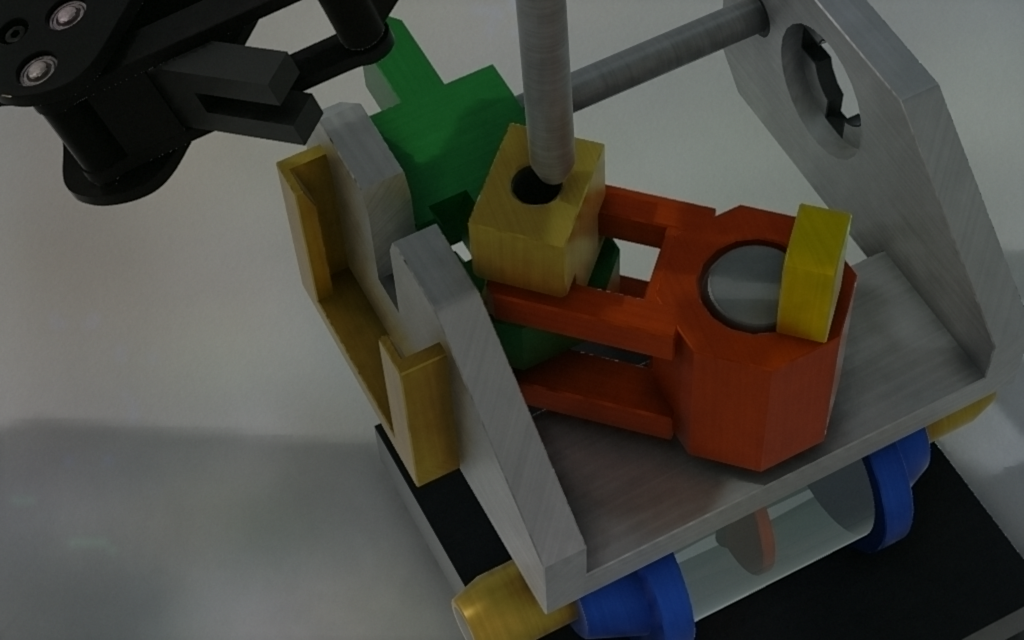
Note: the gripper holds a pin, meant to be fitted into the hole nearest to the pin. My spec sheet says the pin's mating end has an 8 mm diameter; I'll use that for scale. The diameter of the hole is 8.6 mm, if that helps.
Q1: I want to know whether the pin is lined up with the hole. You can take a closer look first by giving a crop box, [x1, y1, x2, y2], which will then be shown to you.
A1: [480, 70, 680, 270]
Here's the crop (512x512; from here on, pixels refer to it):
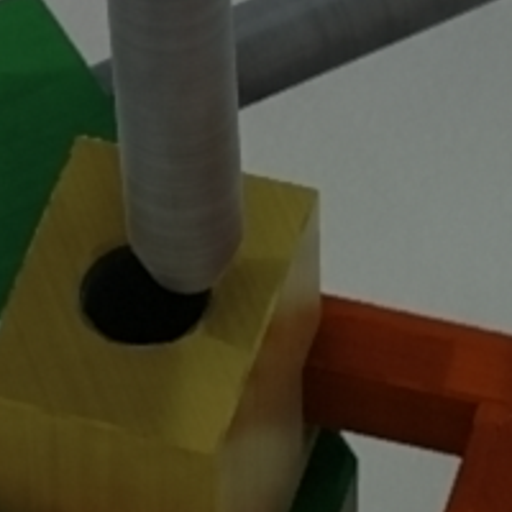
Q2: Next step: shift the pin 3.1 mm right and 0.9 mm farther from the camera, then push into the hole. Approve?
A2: No. That move goes the wrong way. Shift the pin 3.1 mm left and 0.9 mm farther from the camera. Then slide it straight in.
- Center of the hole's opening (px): (144, 289)
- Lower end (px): (188, 265)
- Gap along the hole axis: 3.7 mm
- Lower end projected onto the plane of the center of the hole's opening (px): (189, 299)
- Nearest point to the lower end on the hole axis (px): (143, 256)
